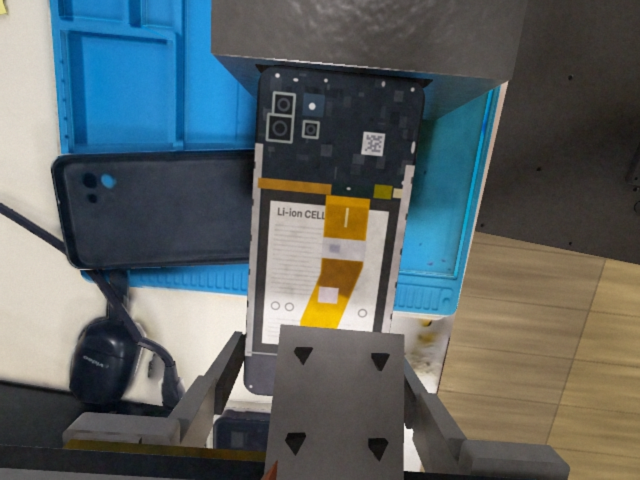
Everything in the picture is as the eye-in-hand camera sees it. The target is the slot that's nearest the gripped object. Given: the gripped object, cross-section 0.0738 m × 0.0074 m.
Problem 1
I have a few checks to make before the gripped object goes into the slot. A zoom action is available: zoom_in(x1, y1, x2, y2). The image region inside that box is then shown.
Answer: zoom_in(180, 0, 550, 370)
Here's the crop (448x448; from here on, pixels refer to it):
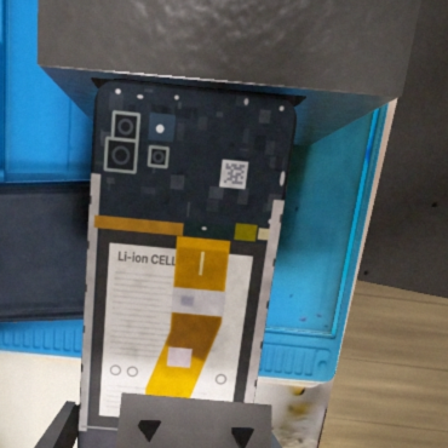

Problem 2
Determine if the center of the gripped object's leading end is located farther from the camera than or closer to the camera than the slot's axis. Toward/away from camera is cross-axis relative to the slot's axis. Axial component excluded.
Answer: closer

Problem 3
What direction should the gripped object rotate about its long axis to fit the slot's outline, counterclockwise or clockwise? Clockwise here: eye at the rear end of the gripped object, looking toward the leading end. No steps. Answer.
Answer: counterclockwise
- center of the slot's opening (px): (197, 92)
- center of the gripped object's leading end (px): (198, 89)
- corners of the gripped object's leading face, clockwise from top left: (106, 76), (289, 95), (283, 102), (109, 83)
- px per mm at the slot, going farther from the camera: 0.9
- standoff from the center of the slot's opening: 1.0 mm
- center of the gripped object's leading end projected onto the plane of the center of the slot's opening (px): (198, 86)
